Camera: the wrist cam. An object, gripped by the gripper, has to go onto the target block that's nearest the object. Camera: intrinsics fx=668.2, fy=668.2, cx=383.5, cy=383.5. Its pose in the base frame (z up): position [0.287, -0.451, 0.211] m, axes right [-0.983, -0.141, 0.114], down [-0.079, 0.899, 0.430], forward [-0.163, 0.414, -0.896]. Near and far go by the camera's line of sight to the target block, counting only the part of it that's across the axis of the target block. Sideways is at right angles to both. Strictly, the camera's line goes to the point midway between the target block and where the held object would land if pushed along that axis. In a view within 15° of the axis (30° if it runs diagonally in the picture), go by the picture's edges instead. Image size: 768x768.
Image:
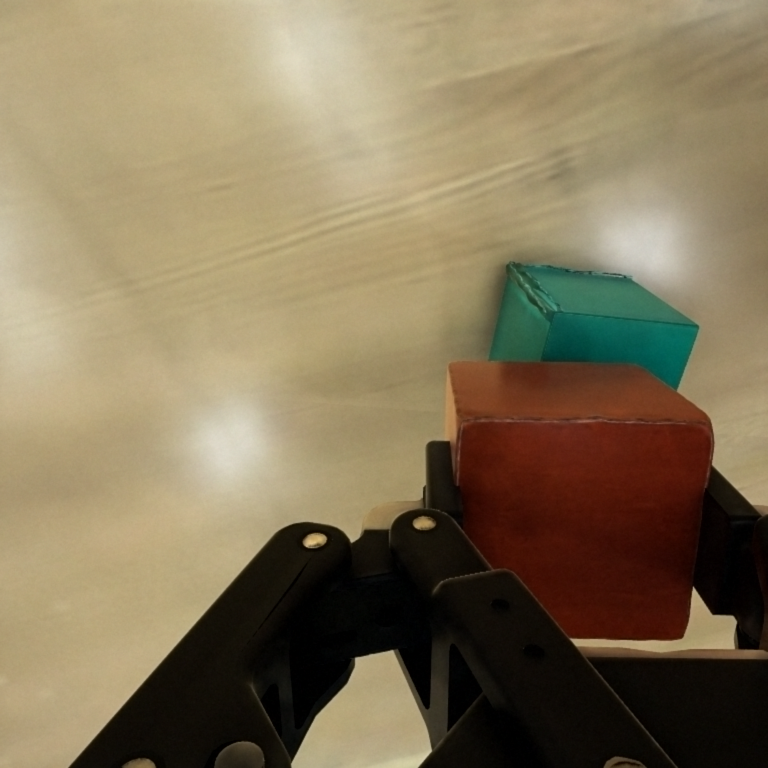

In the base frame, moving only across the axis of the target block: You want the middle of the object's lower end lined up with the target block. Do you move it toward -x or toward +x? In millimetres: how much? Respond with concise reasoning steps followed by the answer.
Move to the right ≈ 25.3 mm, along [-0.69, -0.72, 0.00]
Move further from the camera ≈ 6.5 mm, along [-0.72, 0.69, 0.00]
x: 25.3 × -0.69 + 6.5 × -0.72 = -22.1 mm
So: 22.1 mm -x

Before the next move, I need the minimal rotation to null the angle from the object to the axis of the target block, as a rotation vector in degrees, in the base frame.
[-9, -10, 0]

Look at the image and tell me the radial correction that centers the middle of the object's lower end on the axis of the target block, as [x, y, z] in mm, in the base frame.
[-22.1, -13.9, 0.0]

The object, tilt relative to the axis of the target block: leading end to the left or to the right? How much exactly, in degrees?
1 deg right

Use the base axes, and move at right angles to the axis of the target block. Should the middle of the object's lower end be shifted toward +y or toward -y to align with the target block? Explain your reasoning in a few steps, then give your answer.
Move to the right ≈ 25.3 mm, along [-0.69, -0.72, 0.00]
Move further from the camera ≈ 6.5 mm, along [-0.72, 0.69, 0.00]
y: 25.3 × -0.72 + 6.5 × 0.69 = -13.7 mm
So: -y

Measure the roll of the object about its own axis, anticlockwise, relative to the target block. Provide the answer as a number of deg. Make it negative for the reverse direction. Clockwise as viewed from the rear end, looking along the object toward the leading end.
8

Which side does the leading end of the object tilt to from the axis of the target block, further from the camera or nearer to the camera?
Further

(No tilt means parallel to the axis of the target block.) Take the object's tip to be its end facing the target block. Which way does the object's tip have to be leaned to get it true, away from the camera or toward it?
Toward

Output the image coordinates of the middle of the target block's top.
(604, 389)

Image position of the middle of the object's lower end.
(535, 448)

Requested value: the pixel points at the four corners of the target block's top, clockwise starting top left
(549, 309), (702, 325), (653, 460), (513, 450)

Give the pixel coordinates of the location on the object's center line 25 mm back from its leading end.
(553, 485)

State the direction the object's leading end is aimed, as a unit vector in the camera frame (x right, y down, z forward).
[0.04, -0.26, 0.96]

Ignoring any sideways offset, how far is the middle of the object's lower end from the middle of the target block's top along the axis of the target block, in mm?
12.8 mm

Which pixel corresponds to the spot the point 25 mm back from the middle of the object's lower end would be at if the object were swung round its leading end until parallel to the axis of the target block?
(568, 502)

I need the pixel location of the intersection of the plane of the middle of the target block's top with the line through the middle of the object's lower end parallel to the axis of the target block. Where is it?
(521, 426)

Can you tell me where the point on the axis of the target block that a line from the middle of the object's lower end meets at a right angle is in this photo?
(624, 410)
